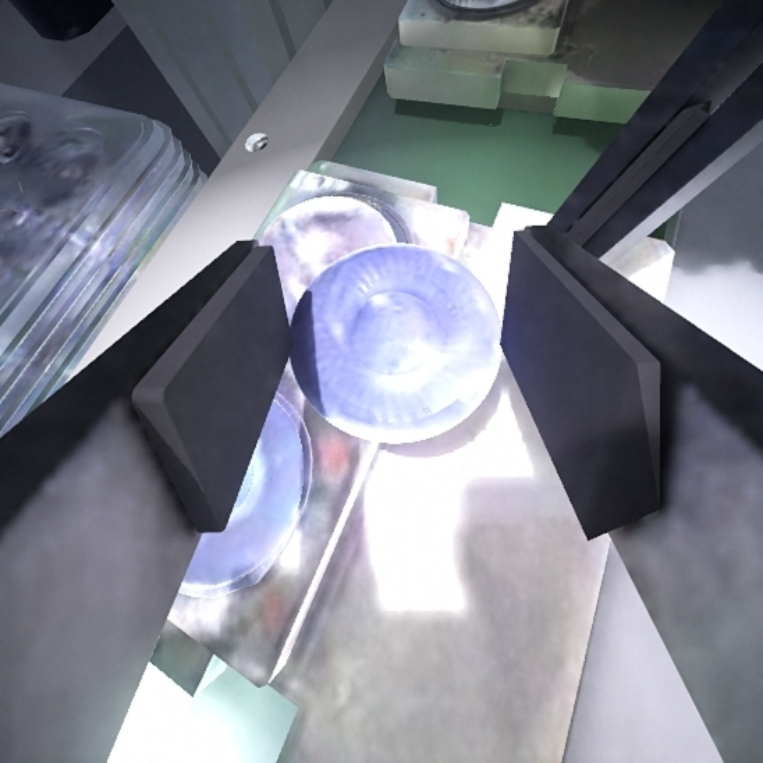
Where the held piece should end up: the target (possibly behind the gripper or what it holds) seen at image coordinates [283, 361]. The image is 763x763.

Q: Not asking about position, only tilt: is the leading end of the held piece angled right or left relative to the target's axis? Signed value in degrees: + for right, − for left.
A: -5.3
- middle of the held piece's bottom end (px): (393, 332)
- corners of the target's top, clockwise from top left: (295, 166), (472, 210), (262, 697), (58, 540)
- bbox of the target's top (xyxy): [58, 166, 472, 697]
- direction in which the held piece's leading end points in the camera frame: [0.07, 0.40, 0.91]
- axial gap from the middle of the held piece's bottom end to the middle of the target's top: 19 mm
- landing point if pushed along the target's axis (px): (402, 358)
